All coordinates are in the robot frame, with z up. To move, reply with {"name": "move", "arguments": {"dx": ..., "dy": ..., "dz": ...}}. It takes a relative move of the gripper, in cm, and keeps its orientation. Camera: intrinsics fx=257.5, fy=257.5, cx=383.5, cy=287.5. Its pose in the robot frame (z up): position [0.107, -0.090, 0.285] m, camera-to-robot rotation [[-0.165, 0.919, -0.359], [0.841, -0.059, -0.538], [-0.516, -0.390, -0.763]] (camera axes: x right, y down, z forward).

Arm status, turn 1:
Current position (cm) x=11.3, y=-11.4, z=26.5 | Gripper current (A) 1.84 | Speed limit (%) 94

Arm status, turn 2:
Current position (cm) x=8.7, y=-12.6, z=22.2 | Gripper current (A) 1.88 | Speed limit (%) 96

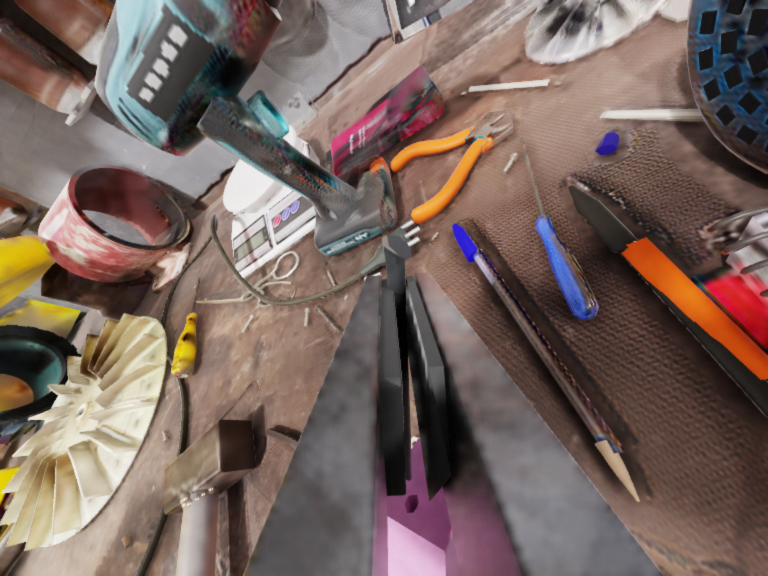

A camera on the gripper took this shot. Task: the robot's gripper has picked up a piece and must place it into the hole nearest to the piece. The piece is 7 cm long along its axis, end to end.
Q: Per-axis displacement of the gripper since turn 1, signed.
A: x=-2.6, y=-1.2, z=-4.3

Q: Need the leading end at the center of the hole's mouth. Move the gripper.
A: {"name": "move", "arguments": {"dx": 0.8, "dy": -0.2, "dz": -0.7}}

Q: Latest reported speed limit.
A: 96%
